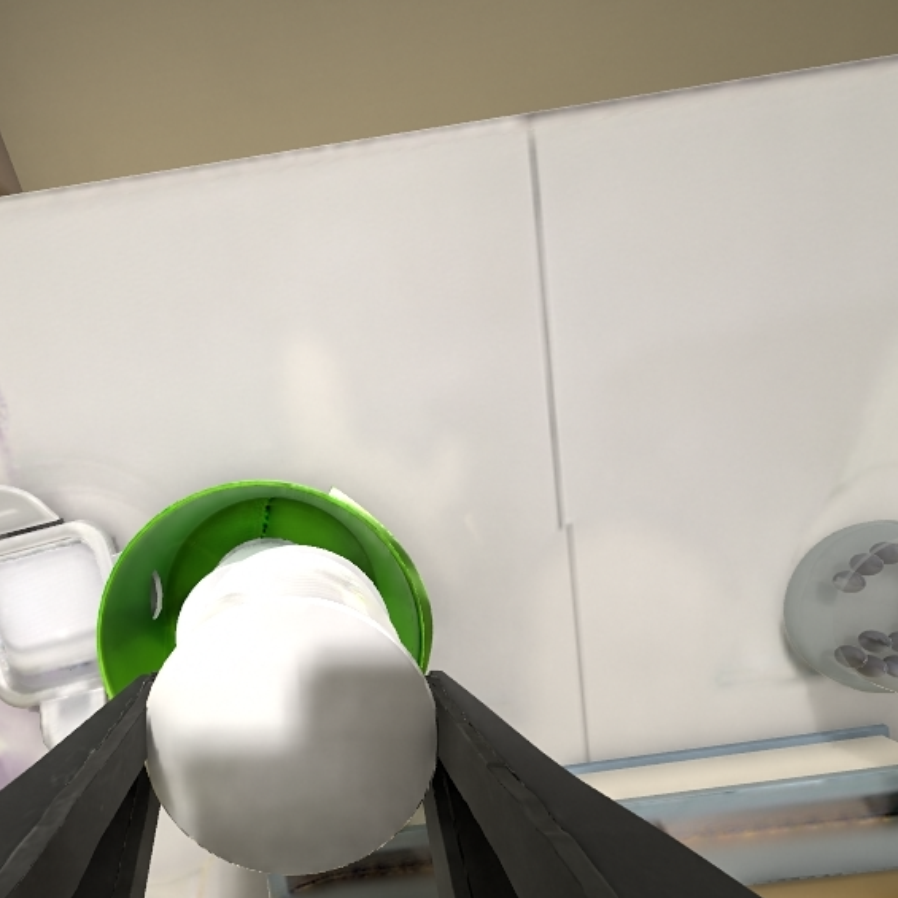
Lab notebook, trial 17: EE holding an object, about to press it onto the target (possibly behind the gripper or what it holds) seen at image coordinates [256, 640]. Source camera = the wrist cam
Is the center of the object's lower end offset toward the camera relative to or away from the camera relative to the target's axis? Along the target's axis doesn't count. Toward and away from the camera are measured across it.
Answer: Toward
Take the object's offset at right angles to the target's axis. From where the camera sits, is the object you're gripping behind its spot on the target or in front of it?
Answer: In front
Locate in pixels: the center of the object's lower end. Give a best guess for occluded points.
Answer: [295, 638]
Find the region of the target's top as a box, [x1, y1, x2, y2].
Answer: [175, 559, 337, 716]
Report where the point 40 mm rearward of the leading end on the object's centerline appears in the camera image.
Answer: [291, 724]
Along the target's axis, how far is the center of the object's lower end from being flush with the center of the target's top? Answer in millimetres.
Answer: 21.7 mm
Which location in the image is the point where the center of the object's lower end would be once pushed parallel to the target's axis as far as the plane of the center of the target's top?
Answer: [297, 612]
